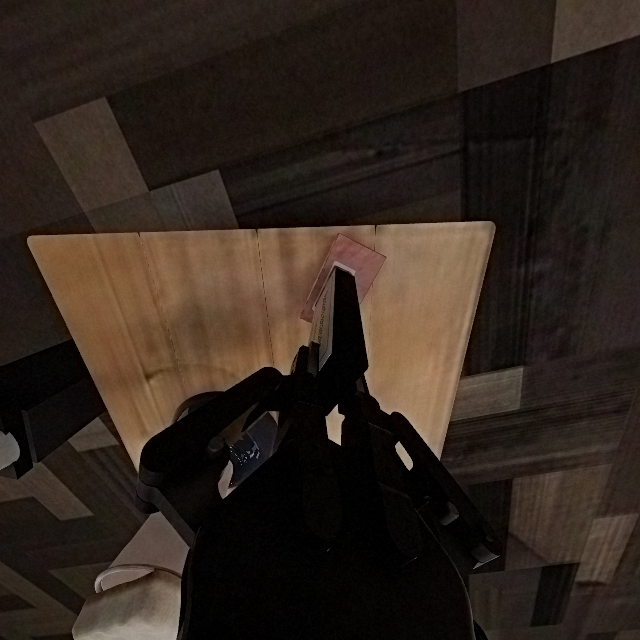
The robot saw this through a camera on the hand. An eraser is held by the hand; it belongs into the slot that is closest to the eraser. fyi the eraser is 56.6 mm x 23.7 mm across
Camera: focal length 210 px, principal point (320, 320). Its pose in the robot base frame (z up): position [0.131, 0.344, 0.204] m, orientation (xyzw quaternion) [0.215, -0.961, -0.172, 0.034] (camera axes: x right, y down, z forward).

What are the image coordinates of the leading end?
(333, 292)
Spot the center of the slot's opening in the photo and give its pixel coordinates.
(333, 291)
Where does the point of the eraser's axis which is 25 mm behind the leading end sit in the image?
(333, 303)
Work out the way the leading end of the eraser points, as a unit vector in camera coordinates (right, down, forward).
[0.08, -0.55, 0.83]
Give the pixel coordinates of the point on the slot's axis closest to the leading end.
(333, 293)
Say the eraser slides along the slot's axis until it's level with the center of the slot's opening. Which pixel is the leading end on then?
(333, 289)
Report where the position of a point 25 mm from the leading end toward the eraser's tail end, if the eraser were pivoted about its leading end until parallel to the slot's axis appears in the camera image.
(335, 298)
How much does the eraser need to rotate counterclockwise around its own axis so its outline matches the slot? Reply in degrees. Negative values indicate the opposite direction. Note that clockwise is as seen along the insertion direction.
0
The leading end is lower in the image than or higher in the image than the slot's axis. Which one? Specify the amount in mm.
1.6 mm higher
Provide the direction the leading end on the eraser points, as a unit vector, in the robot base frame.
[0.04, -0.24, -0.97]
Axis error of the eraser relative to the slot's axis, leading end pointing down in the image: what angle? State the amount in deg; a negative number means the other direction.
-13
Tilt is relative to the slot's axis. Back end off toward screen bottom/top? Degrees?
Toward screen bottom, 13°
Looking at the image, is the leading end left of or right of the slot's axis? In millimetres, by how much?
0.0 mm
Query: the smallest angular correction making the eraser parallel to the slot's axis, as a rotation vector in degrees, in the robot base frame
[14, 2, 0]
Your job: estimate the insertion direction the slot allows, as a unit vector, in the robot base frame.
[0.00, 0.00, -1.00]
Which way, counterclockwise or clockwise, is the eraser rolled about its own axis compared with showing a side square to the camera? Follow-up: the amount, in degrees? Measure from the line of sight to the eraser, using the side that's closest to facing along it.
24° clockwise
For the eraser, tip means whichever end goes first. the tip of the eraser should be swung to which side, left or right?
left
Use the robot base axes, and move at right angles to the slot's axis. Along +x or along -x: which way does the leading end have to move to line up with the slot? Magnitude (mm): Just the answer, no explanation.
0.6 mm -x
